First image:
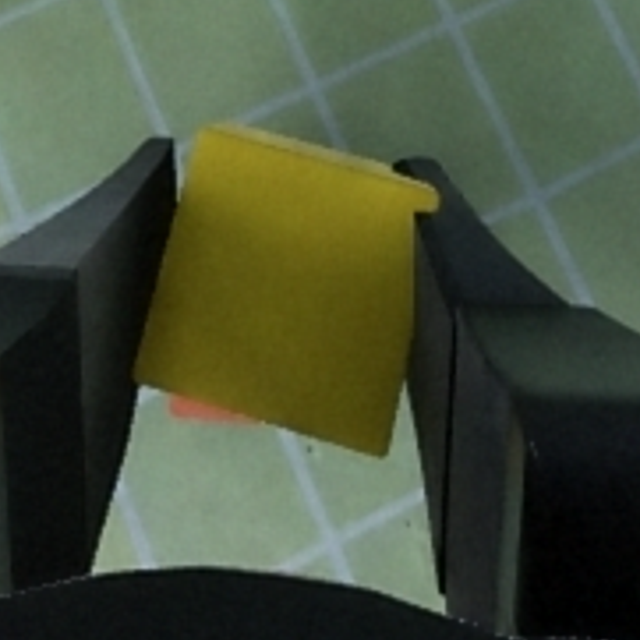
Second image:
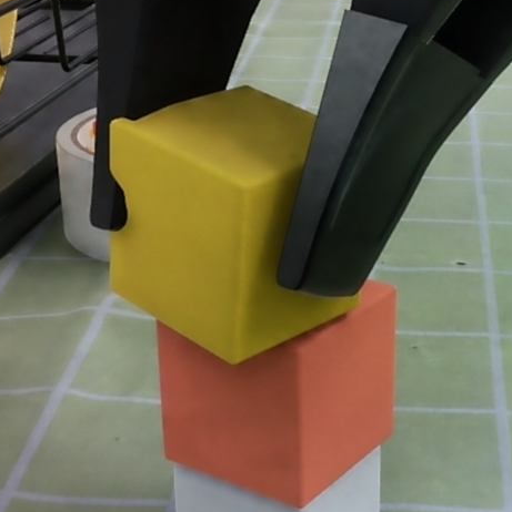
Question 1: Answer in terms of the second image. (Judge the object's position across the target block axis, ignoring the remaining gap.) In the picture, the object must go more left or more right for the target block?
More right

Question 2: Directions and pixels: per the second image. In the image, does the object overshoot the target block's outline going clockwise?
Yes.

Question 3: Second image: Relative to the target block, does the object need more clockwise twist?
No.

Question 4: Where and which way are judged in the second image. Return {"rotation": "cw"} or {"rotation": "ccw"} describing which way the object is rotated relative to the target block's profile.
{"rotation": "cw"}

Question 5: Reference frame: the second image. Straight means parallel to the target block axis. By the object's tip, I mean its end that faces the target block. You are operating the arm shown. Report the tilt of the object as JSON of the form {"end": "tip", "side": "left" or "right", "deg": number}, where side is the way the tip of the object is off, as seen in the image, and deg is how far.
{"end": "tip", "side": "left", "deg": 5}

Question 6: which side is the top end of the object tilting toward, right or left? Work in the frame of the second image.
right

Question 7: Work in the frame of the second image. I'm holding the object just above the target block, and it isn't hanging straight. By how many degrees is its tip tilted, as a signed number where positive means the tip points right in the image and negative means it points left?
-5°

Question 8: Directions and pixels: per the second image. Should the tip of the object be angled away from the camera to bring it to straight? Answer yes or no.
no

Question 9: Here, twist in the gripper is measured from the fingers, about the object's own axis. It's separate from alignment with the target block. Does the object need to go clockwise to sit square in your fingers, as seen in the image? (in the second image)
No

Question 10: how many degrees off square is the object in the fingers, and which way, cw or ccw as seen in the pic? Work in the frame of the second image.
12° cw

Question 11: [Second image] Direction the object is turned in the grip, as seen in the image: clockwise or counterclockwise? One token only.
clockwise

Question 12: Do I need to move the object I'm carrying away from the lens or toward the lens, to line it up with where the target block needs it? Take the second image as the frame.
I need to move it away from the lens.

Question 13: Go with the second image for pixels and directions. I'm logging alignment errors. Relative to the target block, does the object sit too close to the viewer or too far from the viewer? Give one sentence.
It sits too close to the viewer.
